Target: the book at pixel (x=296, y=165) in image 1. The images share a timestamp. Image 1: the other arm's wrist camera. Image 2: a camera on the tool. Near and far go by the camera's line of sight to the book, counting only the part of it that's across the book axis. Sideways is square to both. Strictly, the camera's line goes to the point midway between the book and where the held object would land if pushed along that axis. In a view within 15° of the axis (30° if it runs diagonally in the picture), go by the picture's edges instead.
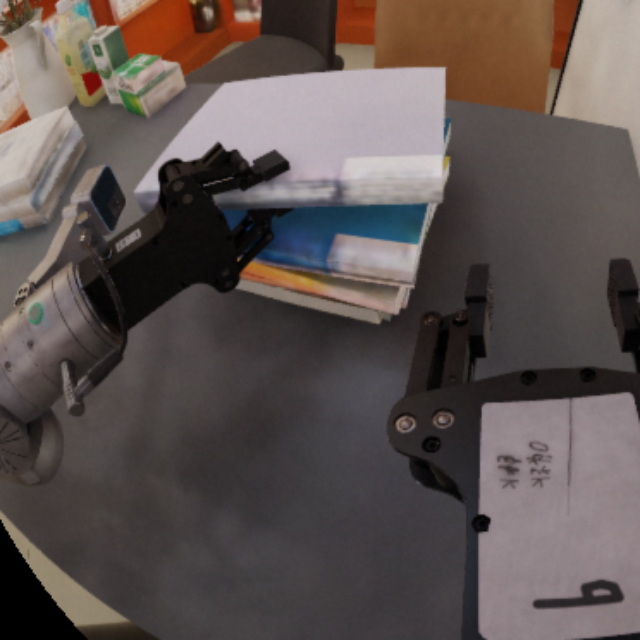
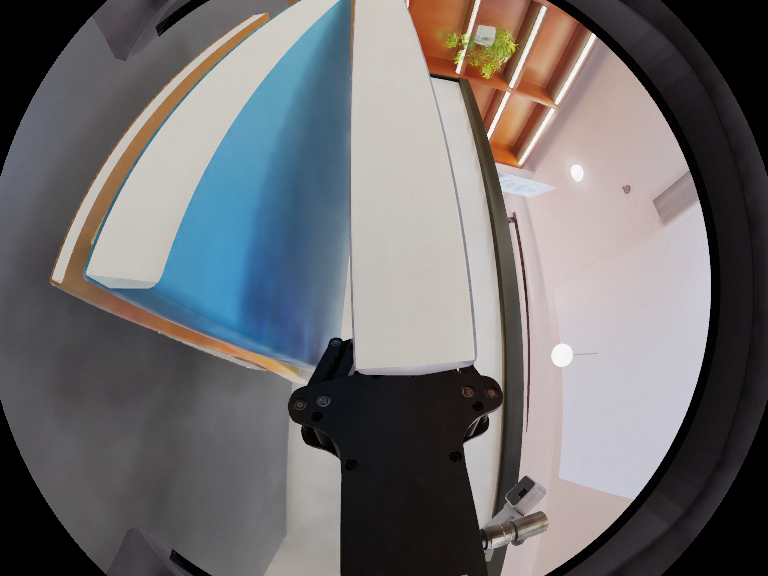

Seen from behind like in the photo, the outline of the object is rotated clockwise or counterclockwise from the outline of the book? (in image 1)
counterclockwise

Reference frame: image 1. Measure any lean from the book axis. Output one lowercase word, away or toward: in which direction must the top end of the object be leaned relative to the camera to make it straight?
toward

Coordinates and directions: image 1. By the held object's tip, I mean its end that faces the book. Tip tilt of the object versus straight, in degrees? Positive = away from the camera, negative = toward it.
-7°

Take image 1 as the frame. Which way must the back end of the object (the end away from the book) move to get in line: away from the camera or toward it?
Toward it

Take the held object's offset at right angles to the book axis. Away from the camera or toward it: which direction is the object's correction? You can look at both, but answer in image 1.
Toward the camera.

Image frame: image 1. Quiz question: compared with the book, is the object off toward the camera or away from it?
Away from it

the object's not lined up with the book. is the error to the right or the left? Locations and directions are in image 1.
to the right

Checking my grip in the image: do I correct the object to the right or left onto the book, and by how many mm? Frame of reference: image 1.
Left, 11.7 mm
